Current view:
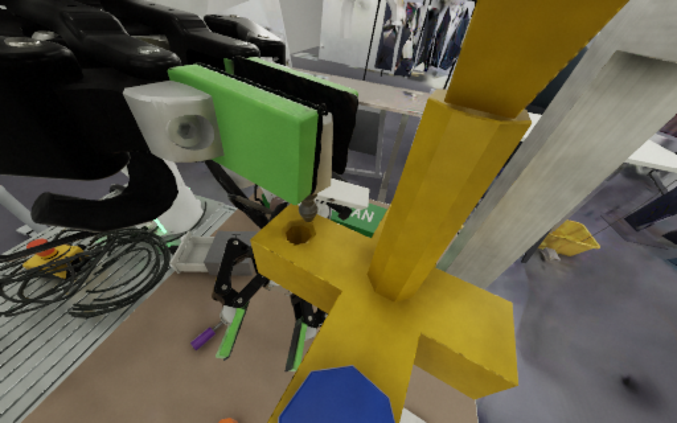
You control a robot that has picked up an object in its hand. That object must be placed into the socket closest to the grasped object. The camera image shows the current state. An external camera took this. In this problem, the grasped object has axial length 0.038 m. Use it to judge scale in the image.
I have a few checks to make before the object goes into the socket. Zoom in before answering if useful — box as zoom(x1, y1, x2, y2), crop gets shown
zoom(230, 140, 370, 280)
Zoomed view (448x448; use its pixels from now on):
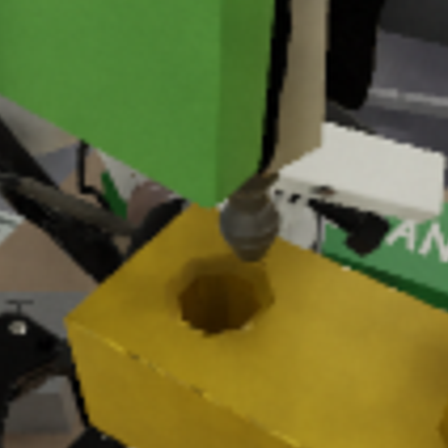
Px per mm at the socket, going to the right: 8.9
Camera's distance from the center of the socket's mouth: 8.4 cm
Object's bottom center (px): [251, 252]
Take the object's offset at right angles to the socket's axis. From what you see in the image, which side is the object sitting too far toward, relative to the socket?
The right
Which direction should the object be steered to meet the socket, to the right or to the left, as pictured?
It should be steered to the left.
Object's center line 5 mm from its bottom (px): [249, 220]
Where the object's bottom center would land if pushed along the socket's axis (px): [251, 260]
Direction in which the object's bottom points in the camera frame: [-0.05, 0.76, 0.65]
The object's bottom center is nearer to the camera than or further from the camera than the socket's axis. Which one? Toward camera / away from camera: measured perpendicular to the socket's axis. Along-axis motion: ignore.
Further
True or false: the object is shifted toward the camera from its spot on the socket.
False
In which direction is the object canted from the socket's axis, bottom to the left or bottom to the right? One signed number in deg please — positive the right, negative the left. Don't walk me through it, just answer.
3
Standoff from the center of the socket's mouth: 1.4 mm
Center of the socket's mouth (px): [219, 293]
